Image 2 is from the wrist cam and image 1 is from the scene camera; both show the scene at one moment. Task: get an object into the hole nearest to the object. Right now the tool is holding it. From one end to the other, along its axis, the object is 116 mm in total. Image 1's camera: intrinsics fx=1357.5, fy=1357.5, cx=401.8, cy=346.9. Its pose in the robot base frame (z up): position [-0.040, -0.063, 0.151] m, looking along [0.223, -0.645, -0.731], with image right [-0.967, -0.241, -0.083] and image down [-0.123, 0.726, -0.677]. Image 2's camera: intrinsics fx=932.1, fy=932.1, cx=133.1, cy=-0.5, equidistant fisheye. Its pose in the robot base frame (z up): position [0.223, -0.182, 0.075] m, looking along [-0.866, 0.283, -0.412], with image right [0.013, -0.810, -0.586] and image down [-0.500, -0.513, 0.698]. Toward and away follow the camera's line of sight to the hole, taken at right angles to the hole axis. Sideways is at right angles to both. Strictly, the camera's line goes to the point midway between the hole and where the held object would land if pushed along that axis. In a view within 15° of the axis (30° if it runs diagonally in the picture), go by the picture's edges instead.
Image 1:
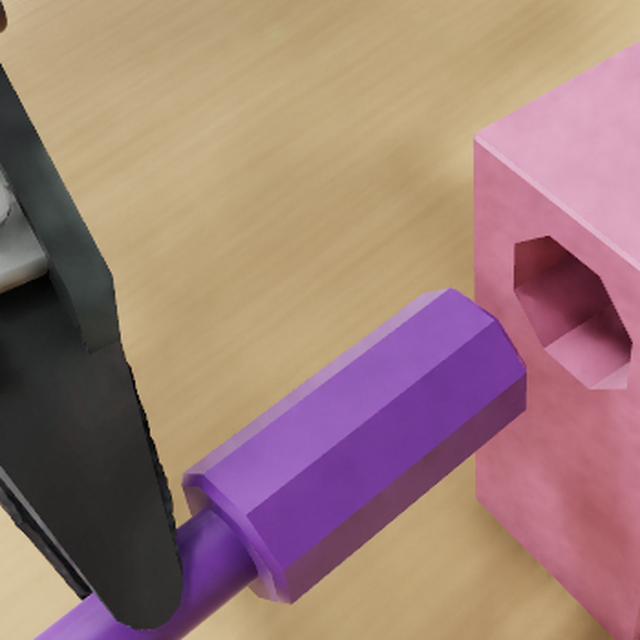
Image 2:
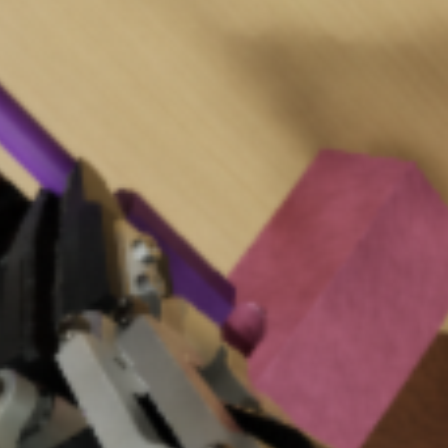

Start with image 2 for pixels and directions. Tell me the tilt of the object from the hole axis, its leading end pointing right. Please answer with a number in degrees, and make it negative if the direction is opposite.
0.2
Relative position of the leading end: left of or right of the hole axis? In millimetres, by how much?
Right, 0.4 mm
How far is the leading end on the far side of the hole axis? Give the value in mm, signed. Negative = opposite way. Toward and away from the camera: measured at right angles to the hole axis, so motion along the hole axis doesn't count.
-3.1
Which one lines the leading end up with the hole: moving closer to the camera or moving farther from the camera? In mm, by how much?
Farther, 3.1 mm
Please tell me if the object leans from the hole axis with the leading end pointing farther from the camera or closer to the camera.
Closer
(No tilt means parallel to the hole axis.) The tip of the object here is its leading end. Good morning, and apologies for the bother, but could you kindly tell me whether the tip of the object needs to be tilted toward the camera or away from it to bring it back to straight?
Away
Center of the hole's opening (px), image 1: [569, 314]
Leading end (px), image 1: [479, 346]
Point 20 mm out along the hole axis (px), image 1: [447, 394]
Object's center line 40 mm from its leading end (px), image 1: [229, 543]
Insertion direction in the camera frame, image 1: [0.79, -0.49, 0.37]
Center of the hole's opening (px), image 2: [231, 337]
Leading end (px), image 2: [209, 315]
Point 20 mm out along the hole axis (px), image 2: [185, 295]
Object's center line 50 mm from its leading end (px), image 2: [74, 187]
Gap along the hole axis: 12.3 mm
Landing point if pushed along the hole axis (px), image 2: [237, 341]
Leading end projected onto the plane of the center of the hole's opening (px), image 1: [553, 299]
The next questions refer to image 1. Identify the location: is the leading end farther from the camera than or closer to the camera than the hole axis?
Farther
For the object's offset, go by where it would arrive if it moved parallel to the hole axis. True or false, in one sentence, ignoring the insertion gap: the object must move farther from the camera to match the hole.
False, it must not move farther from the camera.
